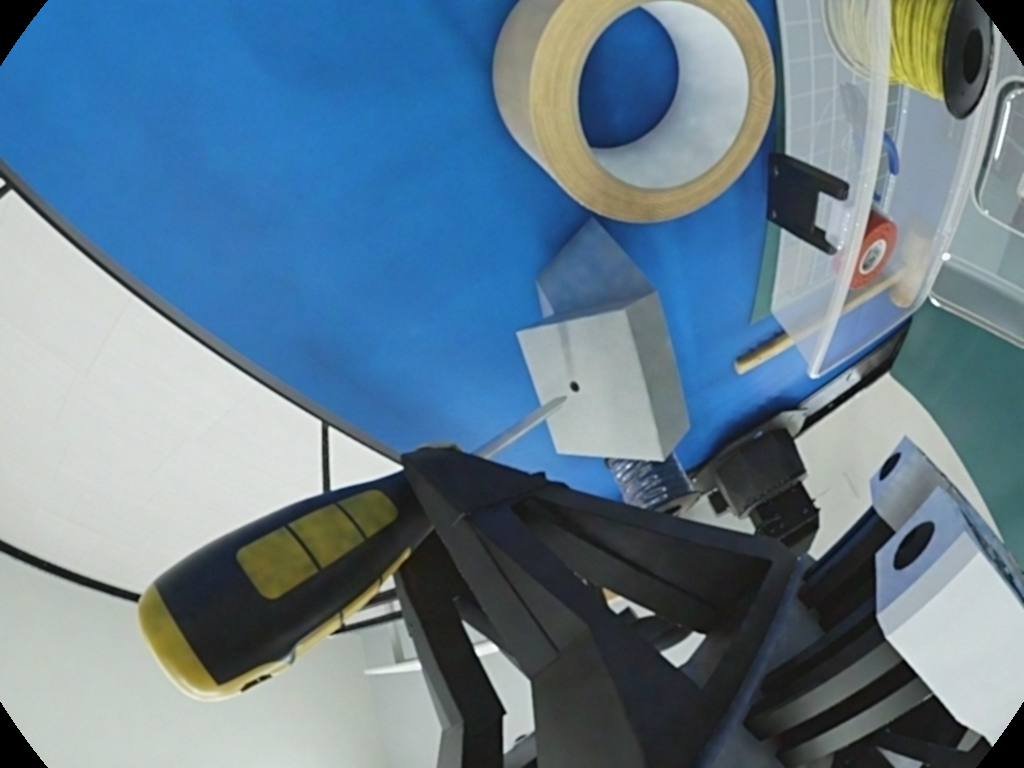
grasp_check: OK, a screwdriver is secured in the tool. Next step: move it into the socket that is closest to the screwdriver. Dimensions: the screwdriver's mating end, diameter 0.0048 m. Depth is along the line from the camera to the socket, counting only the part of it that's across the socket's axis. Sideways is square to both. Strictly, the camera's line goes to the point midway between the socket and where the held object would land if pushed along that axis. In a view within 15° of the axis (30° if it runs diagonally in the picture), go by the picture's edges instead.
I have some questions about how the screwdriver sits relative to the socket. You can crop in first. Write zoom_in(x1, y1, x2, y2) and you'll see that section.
zoom_in(490, 370, 590, 470)
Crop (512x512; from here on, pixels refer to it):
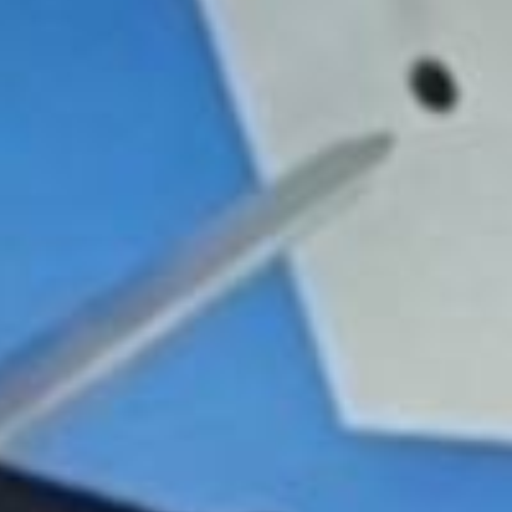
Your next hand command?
Tilt the screwdriver's rear end 18° away from the viewer, pivoting on its leading end. Shift the screwdriver 2 mm toward the top of the picture. Then push it straight in.
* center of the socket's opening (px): (433, 85)
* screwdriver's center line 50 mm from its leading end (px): (84, 350)
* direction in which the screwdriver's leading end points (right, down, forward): [0.50, -0.25, 0.83]
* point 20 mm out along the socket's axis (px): (288, 184)
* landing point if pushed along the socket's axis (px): (445, 99)
